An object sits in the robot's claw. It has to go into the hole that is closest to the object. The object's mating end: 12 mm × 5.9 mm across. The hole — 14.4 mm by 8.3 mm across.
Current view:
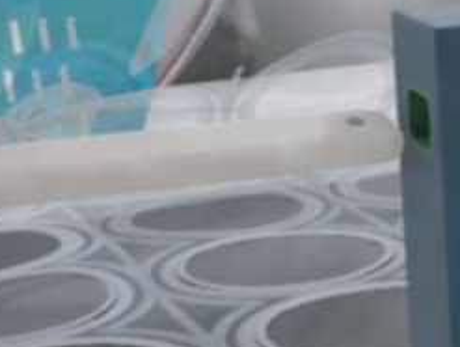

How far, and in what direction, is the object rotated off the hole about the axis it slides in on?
15 degrees clockwise

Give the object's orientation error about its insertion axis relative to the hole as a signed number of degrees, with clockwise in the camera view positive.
15°

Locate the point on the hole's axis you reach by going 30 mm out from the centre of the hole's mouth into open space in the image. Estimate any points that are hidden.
[231, 136]

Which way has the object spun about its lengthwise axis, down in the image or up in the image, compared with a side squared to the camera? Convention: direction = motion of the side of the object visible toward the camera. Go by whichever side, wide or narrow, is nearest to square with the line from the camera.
Down

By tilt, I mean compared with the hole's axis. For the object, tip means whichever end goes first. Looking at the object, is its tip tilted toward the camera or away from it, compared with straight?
away

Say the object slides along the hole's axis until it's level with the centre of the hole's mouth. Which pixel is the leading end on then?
[416, 131]

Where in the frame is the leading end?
[395, 134]

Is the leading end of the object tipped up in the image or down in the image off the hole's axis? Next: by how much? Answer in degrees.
0°

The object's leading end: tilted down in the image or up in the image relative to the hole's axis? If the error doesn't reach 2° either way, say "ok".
ok

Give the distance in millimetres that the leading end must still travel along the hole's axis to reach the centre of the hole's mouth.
3.5 mm

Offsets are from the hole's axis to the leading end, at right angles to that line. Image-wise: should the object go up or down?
Up

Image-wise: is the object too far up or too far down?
Too far down

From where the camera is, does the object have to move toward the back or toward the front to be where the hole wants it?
front

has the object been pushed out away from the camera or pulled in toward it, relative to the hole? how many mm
pushed out away from the camera, 2.6 mm

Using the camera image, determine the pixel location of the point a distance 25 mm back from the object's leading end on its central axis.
[244, 150]

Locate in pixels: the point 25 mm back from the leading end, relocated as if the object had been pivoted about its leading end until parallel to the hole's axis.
[240, 149]

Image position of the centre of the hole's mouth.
[418, 118]
